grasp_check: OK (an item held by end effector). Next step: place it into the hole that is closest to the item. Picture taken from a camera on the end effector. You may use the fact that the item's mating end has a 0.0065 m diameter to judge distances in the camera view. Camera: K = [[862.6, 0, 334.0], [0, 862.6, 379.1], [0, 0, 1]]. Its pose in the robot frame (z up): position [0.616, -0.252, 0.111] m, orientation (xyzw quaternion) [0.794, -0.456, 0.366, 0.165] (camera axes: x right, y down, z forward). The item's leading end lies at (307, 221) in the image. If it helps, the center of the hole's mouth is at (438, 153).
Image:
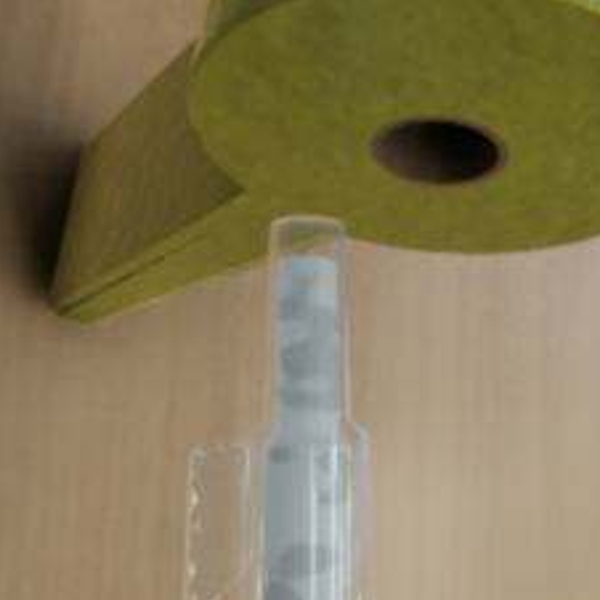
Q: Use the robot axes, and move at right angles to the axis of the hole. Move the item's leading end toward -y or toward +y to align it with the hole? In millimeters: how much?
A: 4.8 mm -y
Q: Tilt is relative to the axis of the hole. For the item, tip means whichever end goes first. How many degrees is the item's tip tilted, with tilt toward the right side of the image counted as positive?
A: -7.8°
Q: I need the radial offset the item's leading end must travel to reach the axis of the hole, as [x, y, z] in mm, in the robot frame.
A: [1.4, -4.8, 7.8]
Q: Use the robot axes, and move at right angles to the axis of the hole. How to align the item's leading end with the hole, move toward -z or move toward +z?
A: +z
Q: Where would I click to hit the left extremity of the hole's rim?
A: (379, 146)
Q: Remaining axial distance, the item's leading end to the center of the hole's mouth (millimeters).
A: 6.0 mm
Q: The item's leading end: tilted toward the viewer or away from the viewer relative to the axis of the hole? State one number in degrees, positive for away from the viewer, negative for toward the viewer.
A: -9.2
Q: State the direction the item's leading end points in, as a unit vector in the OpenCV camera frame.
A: [0.00, -1.00, 0.09]
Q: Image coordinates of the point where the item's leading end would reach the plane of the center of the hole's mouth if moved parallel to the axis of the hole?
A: (318, 150)
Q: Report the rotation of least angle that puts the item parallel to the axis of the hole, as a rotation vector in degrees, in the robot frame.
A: [0, 1, -12]
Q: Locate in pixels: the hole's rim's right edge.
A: (498, 161)
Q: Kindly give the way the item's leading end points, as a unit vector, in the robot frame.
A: [0.88, 0.48, 0.01]
